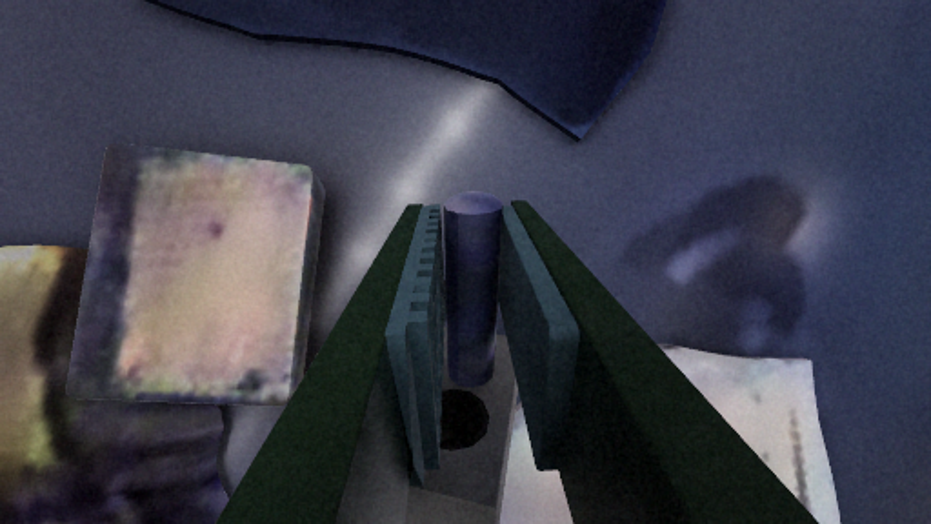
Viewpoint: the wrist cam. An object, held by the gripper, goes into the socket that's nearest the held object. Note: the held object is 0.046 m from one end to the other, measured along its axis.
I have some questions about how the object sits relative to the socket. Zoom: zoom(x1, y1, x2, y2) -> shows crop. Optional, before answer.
zoom(340, 190, 660, 510)
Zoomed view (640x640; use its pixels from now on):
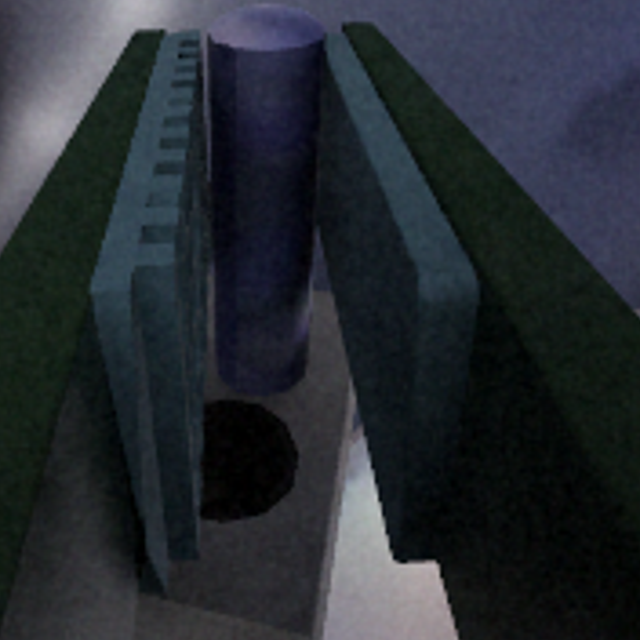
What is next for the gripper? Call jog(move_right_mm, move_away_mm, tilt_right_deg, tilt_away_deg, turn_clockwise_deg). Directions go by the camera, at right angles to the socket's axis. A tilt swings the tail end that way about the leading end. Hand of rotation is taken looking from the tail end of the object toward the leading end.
jog(-4.5, -0.5, 1, 5, 0)
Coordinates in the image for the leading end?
(262, 365)
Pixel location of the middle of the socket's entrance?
(226, 454)
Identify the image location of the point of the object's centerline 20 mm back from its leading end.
(262, 236)
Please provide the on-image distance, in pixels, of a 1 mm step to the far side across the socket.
5.6
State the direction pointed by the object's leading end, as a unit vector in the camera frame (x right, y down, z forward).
[0.00, 0.90, 0.43]
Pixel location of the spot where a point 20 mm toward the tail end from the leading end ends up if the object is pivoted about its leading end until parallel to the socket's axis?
(266, 228)
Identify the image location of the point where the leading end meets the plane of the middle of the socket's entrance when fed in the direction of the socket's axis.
(259, 451)
